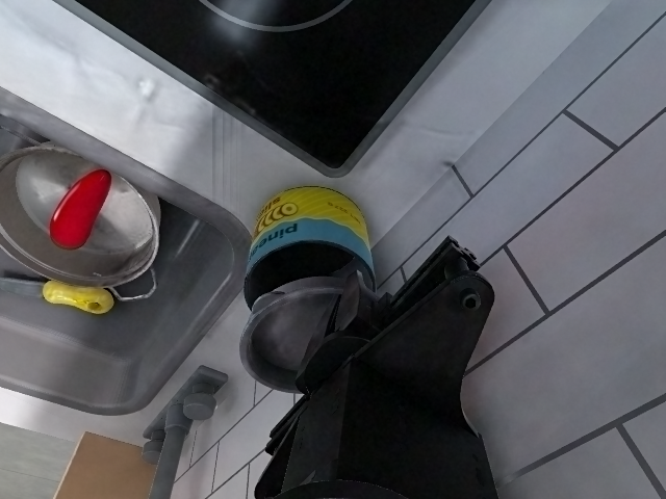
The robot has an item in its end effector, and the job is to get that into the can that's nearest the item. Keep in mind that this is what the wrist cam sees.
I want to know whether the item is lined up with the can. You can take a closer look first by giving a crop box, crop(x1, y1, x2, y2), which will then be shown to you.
crop(230, 160, 450, 380)
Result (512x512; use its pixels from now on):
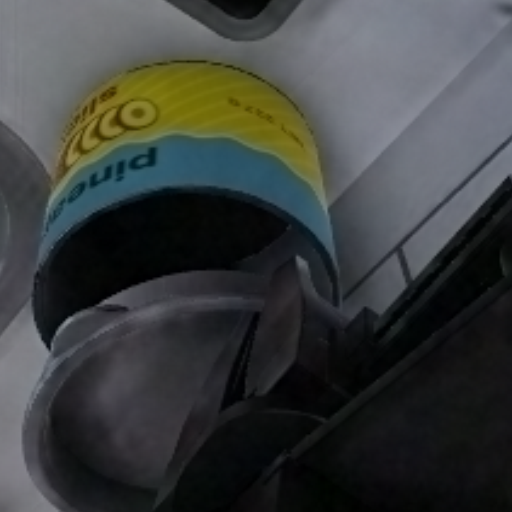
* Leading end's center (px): (193, 387)
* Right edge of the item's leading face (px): (340, 369)
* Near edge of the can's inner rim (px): (187, 193)
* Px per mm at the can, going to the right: 4.8
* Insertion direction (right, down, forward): [-0.04, -0.61, 0.79]
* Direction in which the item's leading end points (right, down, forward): [-0.19, -0.57, 0.80]
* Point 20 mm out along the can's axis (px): (188, 381)
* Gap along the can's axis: 18.8 mm
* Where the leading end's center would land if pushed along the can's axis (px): (192, 320)
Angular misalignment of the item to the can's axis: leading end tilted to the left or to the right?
Left
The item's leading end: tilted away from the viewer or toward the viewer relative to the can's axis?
Away
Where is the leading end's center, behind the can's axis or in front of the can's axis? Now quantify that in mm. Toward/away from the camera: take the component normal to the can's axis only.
3.0 mm behind
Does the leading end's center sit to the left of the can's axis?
No
